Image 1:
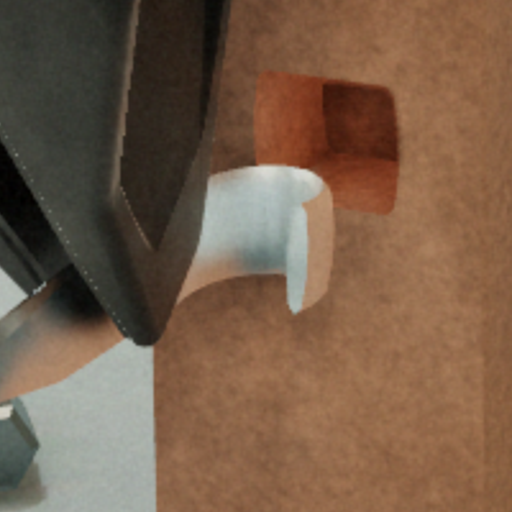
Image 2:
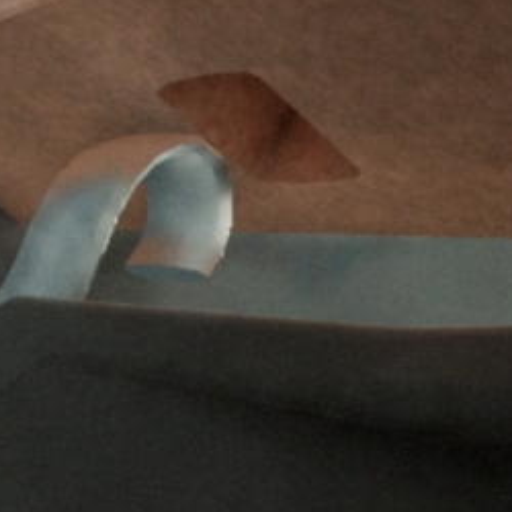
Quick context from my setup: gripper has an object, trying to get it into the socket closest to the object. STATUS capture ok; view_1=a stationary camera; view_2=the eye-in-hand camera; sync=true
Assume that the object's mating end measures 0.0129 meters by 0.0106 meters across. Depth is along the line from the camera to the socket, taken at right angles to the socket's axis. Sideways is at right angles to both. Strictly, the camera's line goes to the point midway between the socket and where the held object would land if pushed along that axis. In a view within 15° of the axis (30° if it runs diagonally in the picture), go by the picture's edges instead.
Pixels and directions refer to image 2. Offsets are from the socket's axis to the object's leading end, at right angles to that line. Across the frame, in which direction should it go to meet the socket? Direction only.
right
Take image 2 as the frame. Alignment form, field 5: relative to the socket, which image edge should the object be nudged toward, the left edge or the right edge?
Right edge
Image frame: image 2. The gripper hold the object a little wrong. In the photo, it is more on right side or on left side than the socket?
Left side
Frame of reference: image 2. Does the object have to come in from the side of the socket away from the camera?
Yes
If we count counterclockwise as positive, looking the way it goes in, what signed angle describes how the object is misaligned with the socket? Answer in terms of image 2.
-3°
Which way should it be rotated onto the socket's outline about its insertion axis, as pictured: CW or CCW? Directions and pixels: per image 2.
CCW
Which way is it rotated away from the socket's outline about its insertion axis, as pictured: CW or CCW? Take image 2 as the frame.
CW
